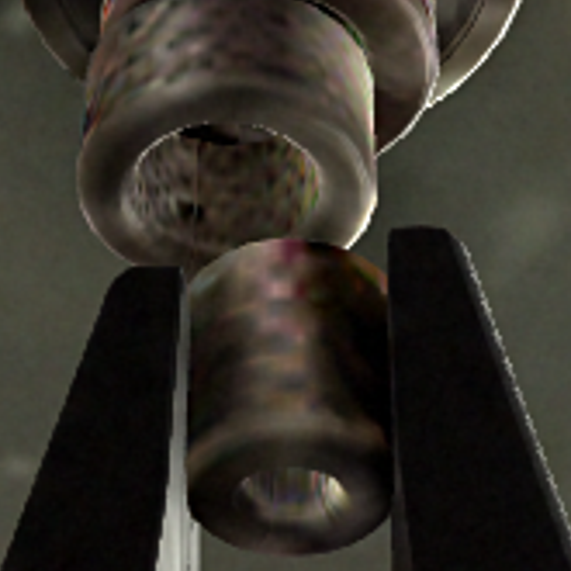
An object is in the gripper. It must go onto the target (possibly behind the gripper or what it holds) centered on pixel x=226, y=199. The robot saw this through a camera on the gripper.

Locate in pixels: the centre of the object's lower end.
[290, 296]
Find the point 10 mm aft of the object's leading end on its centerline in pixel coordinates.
[292, 461]
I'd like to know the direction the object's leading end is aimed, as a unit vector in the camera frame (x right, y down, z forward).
[0.00, -0.69, 0.72]
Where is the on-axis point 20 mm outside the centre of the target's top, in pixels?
[221, 511]
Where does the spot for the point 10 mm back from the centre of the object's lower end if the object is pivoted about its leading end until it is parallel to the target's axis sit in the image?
[292, 451]
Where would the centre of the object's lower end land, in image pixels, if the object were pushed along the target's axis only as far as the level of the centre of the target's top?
[290, 230]
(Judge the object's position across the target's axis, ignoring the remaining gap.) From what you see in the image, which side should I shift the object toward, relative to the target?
The left
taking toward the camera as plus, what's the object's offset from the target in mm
-2.3 mm
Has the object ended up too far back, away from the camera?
Yes
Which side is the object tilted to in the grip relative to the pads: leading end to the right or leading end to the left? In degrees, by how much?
0°
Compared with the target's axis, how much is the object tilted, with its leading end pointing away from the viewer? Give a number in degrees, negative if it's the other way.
-5
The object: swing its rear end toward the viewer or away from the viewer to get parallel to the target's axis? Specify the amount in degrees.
5° toward
